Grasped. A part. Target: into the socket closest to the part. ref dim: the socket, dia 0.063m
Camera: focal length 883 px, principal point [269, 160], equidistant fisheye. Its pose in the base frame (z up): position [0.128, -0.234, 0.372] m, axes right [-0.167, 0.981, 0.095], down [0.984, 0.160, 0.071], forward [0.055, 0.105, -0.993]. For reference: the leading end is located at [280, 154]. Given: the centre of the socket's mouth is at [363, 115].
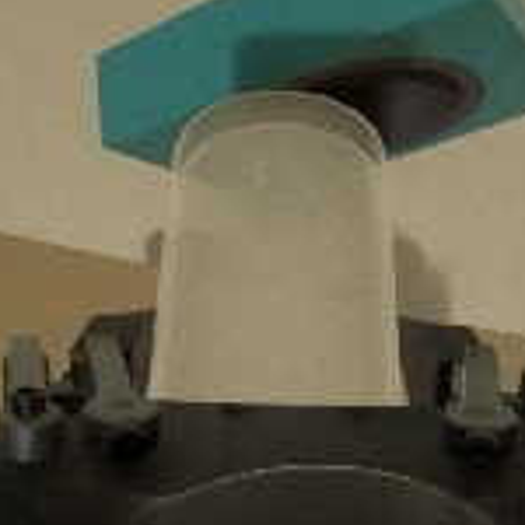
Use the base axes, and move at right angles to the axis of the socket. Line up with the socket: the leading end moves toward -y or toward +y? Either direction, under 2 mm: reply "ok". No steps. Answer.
+y
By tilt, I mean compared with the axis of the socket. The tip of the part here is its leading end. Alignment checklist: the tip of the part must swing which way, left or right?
left
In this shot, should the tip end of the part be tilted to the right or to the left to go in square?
It should be tilted to the left.
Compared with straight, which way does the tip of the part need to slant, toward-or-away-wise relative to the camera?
Toward the camera
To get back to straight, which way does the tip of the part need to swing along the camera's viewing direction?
Toward the camera
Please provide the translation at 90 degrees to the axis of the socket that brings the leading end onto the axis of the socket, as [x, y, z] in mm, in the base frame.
[-6.7, 26.3, -1.4]
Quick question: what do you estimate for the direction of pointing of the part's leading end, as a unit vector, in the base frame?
[-0.75, -0.04, -0.66]
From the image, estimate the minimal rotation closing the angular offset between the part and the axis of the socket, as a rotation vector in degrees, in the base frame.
[-9, 15, 9]
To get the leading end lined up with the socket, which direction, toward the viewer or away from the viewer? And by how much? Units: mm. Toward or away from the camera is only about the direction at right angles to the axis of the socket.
Can't tell exactly from this view: probably between 3.0 mm away and 16.0 mm away. A closer look or another angle would help.
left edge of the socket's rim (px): [261, 132]
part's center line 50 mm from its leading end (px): [276, 304]
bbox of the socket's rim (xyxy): [261, 68, 463, 153]
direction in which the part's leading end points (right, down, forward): [0.02, -0.79, 0.61]
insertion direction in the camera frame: [-0.14, -0.93, 0.34]
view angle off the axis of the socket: 67.9°
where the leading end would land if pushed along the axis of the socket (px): [275, 122]
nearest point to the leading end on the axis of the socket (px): [369, 146]
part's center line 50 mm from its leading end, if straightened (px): [305, 320]
